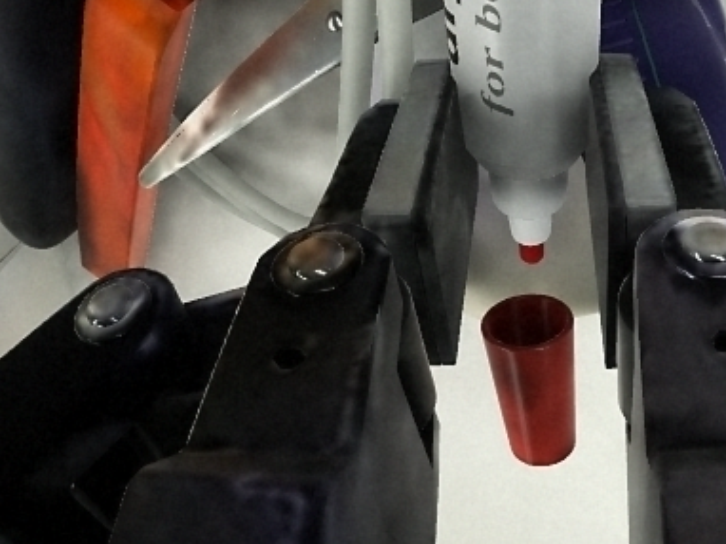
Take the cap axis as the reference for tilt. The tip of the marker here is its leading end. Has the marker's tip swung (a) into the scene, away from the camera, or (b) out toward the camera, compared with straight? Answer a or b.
a

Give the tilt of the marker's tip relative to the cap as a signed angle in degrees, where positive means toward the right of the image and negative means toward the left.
-3°

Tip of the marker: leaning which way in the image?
Left

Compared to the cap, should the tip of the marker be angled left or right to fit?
Right.

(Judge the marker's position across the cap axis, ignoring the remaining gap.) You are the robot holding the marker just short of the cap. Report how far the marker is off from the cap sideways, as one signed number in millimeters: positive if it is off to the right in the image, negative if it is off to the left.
+2.0 mm

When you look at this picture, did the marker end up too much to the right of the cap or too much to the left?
right

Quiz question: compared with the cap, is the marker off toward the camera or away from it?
Away from it

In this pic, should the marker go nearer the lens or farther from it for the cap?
Nearer
